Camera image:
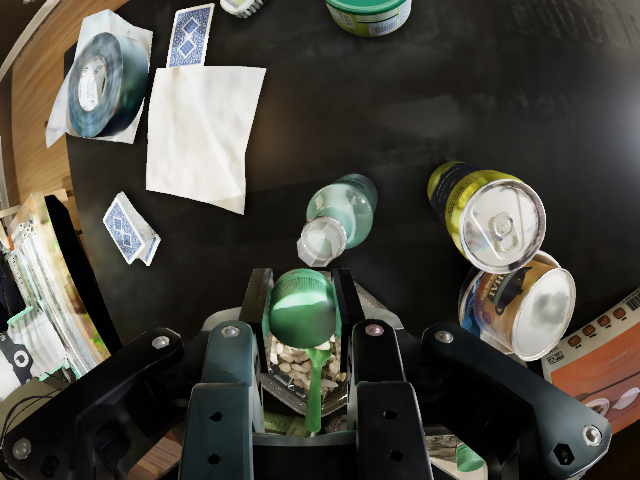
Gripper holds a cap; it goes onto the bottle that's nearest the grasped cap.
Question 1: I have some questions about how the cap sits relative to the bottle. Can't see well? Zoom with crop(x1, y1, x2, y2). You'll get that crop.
crop(240, 200, 400, 360)
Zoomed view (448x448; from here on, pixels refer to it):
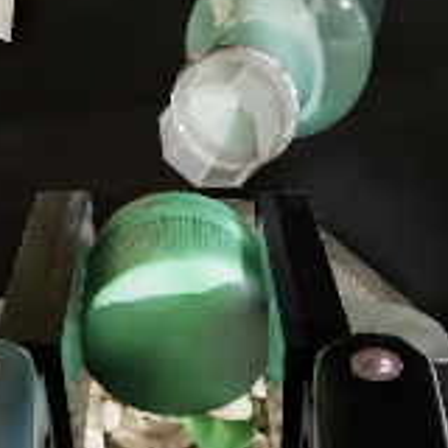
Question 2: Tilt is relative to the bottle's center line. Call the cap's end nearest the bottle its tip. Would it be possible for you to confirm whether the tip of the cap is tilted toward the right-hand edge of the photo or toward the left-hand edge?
It is tilted toward the left-hand edge.
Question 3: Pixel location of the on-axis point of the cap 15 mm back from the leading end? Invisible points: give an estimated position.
(175, 328)
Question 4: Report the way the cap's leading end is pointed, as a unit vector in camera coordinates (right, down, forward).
[-0.05, -0.34, 0.94]
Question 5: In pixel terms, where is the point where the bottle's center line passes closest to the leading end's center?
(149, 223)
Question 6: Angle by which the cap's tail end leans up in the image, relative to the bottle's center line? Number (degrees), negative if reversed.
-2
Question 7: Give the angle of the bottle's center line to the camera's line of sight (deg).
25°
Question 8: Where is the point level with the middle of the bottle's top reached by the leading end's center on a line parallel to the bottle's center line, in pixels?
(232, 174)
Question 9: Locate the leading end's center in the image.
(176, 268)
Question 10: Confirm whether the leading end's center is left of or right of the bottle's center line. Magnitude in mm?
right, 4 mm
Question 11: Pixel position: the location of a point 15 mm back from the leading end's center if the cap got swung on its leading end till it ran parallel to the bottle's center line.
(142, 323)
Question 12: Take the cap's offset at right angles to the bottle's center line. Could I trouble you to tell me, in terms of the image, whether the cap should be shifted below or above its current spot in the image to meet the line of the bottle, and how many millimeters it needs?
Above, 7 mm
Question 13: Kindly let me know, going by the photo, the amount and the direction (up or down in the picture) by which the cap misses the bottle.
Down, 7 mm
